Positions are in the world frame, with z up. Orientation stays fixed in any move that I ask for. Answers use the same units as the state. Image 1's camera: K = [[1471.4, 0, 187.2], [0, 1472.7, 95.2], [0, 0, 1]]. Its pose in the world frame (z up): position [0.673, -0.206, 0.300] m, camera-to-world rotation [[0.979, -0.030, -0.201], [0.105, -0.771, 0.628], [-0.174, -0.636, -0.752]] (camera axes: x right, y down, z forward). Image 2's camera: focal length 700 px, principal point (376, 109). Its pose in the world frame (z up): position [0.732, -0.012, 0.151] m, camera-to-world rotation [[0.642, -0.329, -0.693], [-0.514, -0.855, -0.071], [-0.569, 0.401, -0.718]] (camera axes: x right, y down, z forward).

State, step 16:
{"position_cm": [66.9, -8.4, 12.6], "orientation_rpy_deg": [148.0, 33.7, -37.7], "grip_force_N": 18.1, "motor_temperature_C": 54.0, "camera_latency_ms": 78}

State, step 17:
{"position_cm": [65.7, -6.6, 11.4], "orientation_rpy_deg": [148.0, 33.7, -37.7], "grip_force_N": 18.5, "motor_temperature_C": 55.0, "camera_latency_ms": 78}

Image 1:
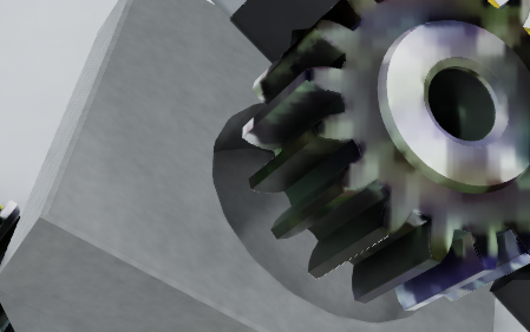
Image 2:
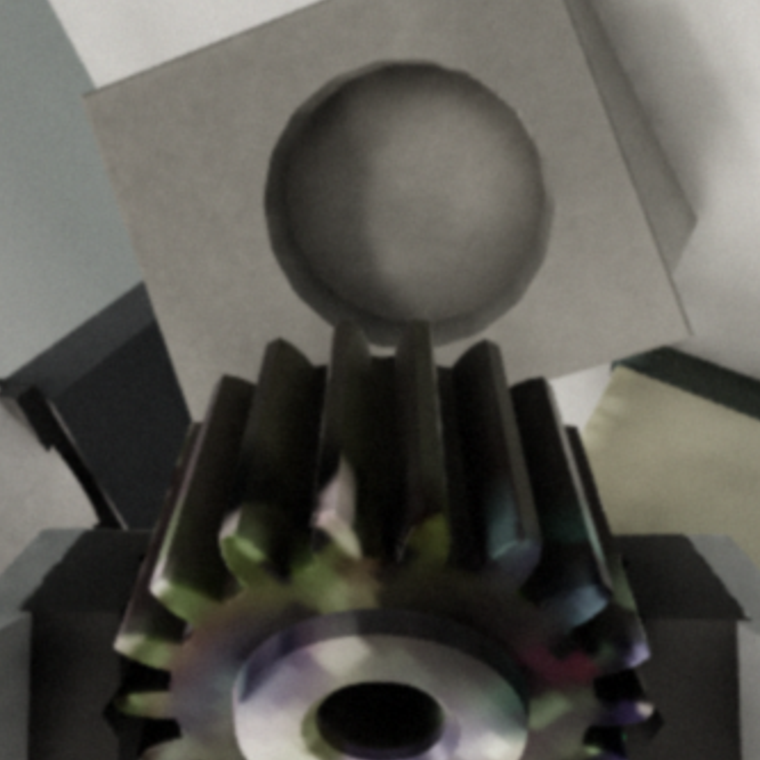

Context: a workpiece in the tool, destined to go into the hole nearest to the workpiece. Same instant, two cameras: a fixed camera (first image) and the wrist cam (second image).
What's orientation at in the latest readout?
[148.0, 33.7, -37.7]
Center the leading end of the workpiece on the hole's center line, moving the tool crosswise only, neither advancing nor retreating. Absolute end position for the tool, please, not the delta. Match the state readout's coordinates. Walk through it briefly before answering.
Now at [65.7, -6.6, 11.4]
Move by [0.9, 2.6, -1.1]
x: 65.7 + 0.9 = 66.6
y: -6.6 + 2.6 = -4.0
z: 11.4 - 1.1 = 10.3
Final answer: [66.6, -4.0, 10.3]
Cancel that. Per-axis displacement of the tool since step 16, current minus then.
[-1.2, 1.8, -1.2]
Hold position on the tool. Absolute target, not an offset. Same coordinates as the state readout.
[65.7, -6.6, 11.4]
